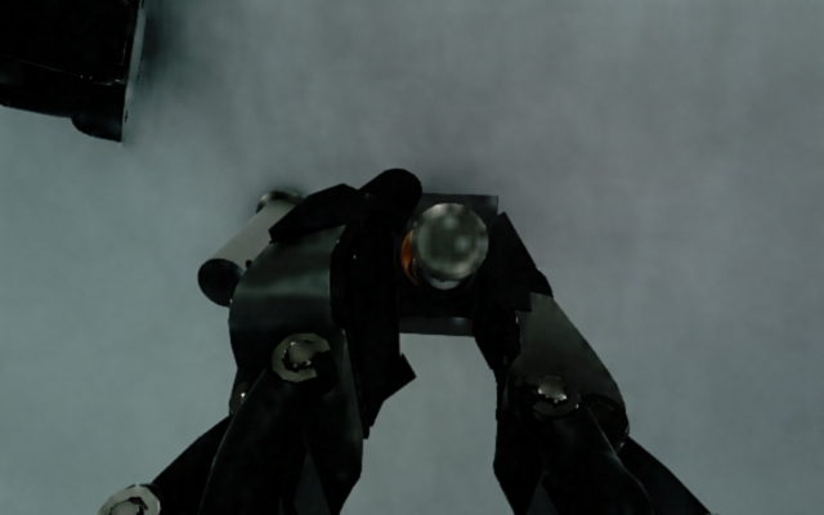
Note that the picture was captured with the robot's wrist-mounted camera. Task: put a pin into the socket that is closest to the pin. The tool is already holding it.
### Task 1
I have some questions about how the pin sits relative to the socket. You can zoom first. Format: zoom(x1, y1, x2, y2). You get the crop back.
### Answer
zoom(320, 100, 650, 430)
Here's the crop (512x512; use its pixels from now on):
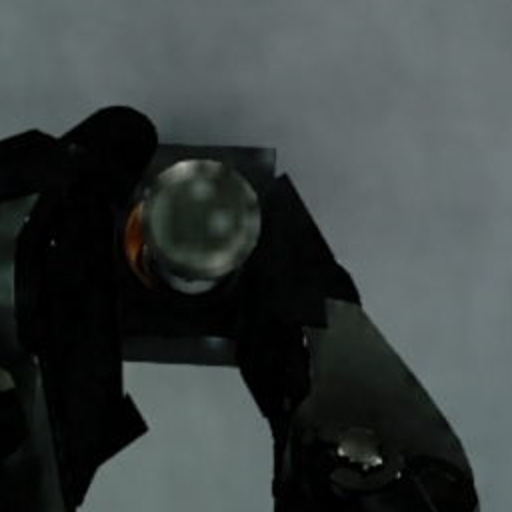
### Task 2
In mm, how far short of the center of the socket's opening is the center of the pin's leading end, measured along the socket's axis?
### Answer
3.8 mm
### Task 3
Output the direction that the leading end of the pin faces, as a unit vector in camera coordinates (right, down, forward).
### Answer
[0.05, 0.09, 1.00]
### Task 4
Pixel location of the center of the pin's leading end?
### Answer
[192, 257]
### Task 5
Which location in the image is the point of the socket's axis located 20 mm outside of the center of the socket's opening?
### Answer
[184, 205]
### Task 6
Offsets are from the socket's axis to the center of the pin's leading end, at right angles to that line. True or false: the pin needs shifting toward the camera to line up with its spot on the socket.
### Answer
False
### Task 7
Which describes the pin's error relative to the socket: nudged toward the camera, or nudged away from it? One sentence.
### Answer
It's nudged toward the camera.
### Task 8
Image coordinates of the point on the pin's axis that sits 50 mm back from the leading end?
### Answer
[197, 231]
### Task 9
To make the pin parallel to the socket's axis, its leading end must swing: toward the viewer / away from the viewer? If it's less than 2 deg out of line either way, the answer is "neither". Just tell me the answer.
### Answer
toward
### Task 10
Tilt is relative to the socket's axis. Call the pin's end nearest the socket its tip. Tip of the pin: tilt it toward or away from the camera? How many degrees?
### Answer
Toward, 11°
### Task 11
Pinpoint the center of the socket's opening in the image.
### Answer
[183, 238]
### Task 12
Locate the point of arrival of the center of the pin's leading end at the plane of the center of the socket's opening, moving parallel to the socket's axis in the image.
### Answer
[192, 262]
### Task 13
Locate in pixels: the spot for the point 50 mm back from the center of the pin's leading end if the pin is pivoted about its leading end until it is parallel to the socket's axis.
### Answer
[198, 156]
